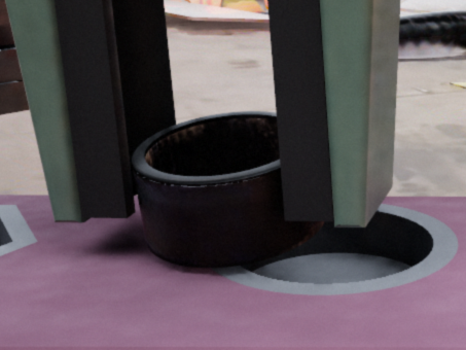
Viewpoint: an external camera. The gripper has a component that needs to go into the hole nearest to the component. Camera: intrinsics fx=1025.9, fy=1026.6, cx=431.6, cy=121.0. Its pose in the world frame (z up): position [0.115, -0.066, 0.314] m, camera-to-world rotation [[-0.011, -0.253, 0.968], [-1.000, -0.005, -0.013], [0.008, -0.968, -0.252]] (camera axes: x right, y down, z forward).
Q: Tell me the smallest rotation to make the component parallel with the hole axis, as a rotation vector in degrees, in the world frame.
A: [4, 7, 0]
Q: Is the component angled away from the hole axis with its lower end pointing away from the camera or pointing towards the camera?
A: Away
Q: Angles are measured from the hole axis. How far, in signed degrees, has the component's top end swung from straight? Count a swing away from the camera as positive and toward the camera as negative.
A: -6°
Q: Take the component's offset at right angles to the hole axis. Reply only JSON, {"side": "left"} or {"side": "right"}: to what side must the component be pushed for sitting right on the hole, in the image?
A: {"side": "right"}
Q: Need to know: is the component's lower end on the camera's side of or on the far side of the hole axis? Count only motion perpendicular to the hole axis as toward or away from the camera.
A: Far side
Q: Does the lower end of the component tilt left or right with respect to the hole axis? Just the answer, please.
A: Right
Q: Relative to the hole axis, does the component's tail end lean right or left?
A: Left
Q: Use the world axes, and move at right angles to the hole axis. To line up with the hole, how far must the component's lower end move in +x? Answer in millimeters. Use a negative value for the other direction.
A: -0.5
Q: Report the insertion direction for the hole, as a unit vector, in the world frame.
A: [0.00, 0.00, -1.00]
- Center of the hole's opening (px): (331, 242)
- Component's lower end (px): (237, 223)
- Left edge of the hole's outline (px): (228, 247)
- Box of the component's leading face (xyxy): [145, 185, 326, 268]
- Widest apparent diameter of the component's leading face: 183 px
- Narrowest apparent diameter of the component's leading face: 78 px
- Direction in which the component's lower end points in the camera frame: [0.07, 0.93, 0.37]
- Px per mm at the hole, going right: 6.1
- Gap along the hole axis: 3.1 mm
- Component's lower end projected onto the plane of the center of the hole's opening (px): (237, 241)
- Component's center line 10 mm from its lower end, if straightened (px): (234, 165)
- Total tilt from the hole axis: 8°
